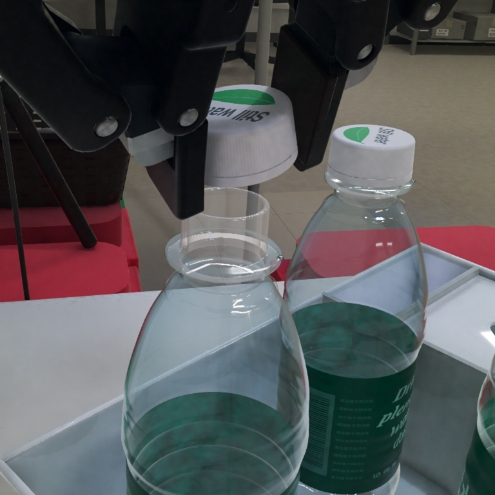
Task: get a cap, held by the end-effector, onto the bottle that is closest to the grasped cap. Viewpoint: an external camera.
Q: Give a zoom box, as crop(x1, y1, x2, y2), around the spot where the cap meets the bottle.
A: crop(140, 90, 340, 290)
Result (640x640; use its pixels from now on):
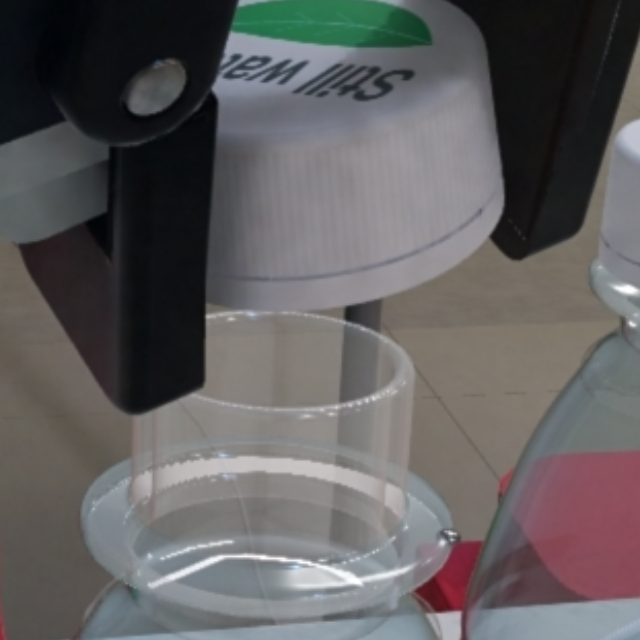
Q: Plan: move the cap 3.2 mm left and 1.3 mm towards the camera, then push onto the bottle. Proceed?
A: Not yet. Swing the cap's tail end 10° right and 10° away from the camera, pivoting on its leading end. Then make that move, and slide it straight on.
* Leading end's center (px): (317, 215)
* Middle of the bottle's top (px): (274, 357)
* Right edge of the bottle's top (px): (416, 365)
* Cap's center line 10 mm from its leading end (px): (303, 112)
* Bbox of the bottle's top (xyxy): [132, 307, 416, 414]
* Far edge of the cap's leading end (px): (315, 132)
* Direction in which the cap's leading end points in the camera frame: [0.11, 0.81, 0.58]
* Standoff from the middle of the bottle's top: 13.0 mm
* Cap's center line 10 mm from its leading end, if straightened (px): (323, 104)
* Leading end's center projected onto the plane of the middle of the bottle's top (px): (310, 354)
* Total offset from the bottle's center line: 3.5 mm
